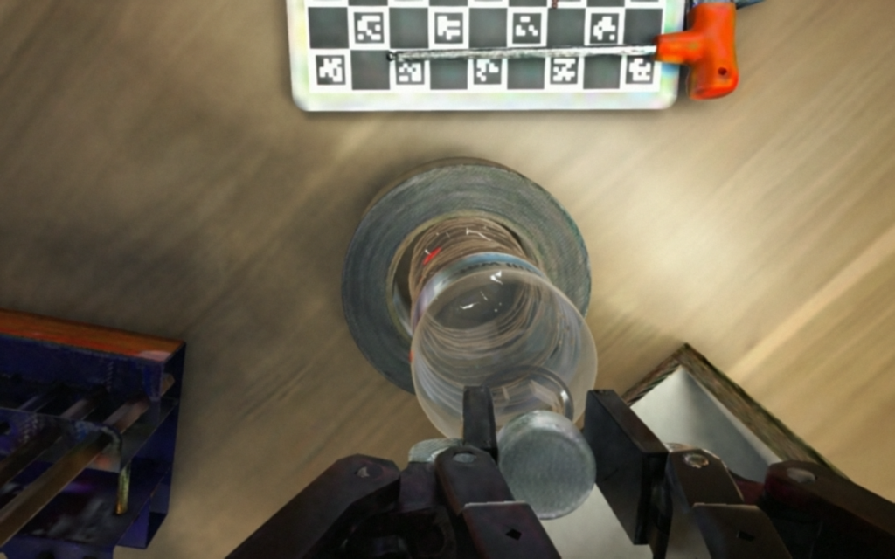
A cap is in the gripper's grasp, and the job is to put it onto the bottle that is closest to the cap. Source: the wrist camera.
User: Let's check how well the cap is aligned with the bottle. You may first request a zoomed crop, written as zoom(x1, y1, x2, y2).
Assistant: zoom(460, 369, 650, 559)
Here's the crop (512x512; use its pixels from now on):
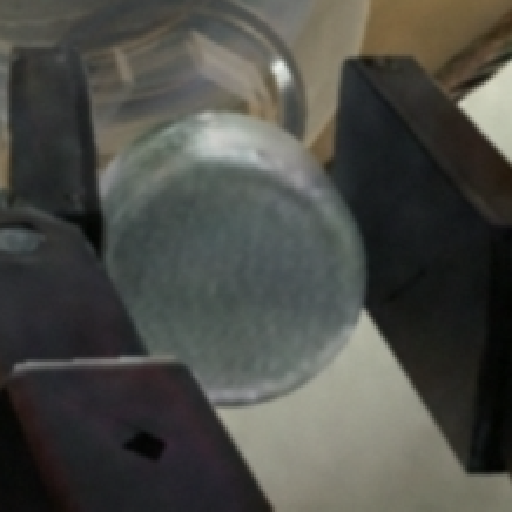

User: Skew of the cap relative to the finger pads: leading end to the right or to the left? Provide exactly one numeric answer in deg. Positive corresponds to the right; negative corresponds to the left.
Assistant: -1

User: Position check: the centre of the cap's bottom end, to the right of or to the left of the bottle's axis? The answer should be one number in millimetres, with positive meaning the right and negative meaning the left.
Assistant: 0

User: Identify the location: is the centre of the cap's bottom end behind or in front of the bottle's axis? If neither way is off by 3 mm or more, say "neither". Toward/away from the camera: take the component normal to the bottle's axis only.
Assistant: behind

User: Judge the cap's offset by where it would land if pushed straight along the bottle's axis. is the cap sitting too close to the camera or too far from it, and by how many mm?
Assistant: too far from the camera, 6 mm

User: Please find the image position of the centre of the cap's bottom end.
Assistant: (212, 234)

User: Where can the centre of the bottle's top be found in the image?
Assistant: (181, 158)

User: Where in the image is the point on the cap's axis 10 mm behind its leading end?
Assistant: (233, 288)

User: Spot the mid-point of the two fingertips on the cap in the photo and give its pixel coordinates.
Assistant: (206, 139)

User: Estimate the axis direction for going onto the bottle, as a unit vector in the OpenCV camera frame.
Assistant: [-0.05, -0.26, 0.97]

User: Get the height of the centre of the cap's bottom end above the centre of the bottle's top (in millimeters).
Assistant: 5

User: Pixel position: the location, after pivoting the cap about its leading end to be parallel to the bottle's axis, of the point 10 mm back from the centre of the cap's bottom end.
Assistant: (232, 292)

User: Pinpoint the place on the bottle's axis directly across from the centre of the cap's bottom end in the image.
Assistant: (190, 183)

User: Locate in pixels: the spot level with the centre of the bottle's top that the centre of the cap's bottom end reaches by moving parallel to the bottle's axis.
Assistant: (202, 208)
